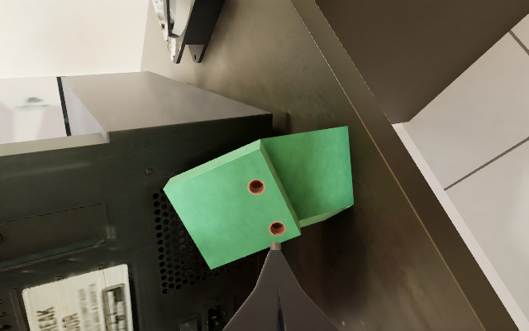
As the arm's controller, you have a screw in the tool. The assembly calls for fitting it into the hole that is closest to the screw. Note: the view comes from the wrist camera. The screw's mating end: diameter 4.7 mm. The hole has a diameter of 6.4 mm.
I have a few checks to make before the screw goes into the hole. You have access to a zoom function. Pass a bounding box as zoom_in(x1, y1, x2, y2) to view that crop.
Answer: zoom_in(240, 170, 340, 270)
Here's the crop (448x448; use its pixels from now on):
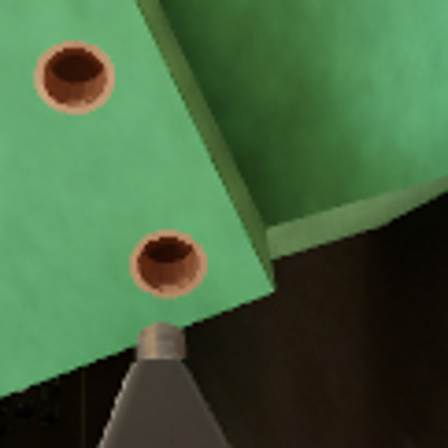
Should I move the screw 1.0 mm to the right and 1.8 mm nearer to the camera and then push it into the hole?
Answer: Not yet. Swing the screw's tail end 9.1° nearer to the camera, pivoting on its leading end. Then make that move, and push it straight in.
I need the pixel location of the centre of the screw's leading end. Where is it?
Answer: [161, 336]
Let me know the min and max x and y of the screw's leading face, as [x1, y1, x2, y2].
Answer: [137, 317, 185, 355]
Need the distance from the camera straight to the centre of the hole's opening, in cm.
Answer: 17.3 cm
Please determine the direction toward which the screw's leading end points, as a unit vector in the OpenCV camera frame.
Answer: [0.00, -0.48, 0.87]
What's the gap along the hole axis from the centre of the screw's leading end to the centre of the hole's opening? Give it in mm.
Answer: 10.8 mm
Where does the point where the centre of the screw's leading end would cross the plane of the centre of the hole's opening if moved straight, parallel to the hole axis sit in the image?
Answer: [159, 280]
